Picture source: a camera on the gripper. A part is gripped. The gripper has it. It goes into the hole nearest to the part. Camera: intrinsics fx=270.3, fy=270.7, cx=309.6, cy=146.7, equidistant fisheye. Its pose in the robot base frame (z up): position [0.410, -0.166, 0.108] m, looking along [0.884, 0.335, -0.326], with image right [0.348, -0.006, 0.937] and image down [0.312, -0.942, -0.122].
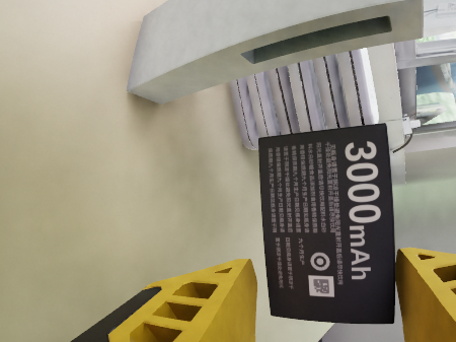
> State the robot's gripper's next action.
Swing the part's tail end 4° nearer to the camera, pivoting on its leading end. Turn it 3° anticlockwise, as seen from its tail end. Shift the part 21 mm nearer to the camera. Then guide it straight in.
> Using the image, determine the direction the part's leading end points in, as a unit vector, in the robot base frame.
[-0.21, 0.98, 0.02]
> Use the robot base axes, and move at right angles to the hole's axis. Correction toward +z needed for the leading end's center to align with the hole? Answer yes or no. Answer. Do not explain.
Yes
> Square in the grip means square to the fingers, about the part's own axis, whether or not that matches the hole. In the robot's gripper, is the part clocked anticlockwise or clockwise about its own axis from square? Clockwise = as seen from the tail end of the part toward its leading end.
Anticlockwise
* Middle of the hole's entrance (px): (313, 40)
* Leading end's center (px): (320, 131)
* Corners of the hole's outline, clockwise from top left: (239, 53), (389, 15), (392, 31), (252, 64)
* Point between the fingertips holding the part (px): (325, 264)
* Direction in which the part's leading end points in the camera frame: [-0.06, -0.99, 0.14]
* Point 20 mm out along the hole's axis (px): (317, 97)
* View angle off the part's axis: 79°
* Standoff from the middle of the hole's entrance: 25 mm
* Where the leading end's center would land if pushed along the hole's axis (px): (315, 70)
